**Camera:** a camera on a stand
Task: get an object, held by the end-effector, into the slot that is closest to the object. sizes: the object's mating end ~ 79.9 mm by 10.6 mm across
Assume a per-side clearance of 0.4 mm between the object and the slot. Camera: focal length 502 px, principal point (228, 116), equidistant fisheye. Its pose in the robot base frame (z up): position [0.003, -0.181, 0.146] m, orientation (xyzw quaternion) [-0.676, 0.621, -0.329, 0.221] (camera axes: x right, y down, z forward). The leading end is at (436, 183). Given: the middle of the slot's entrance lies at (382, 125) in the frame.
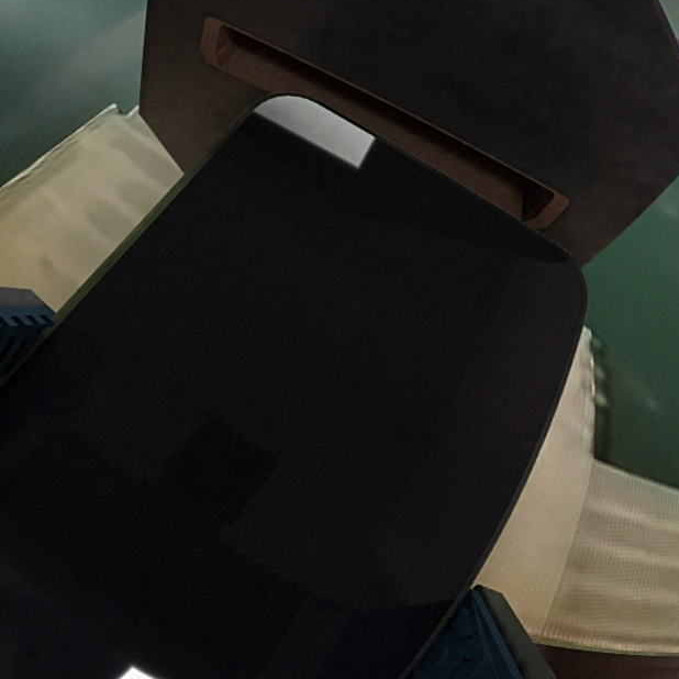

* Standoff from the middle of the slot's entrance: 5.8 mm
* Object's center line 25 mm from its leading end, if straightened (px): (406, 278)

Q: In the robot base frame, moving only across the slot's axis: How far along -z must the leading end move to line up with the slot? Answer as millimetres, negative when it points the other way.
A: -2.1
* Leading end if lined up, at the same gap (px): (374, 142)

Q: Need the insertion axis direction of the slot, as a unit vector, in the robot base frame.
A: [0.88, -0.48, 0.00]
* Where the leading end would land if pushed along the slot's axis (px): (441, 165)

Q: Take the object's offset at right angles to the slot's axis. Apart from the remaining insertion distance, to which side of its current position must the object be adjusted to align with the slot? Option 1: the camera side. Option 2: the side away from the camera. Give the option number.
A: 1

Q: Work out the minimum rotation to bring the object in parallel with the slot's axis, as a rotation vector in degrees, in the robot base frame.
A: [5, 10, 5]
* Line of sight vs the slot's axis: 38.0°
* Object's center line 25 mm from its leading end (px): (384, 282)
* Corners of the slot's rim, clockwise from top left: (220, 23), (557, 194), (527, 226), (212, 63)

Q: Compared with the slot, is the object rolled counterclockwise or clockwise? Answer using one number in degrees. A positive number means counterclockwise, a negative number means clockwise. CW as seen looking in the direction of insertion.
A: 0.8

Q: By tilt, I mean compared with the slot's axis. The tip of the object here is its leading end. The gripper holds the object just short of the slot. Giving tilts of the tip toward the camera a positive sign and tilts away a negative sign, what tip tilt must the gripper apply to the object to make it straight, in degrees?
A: -10.0°

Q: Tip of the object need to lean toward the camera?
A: No

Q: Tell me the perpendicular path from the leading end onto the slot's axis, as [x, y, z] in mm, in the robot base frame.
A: [7.4, 13.5, 2.1]
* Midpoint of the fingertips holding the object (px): (218, 525)

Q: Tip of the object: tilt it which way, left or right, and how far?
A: 7.0° to the left

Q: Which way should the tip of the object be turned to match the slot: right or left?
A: Left
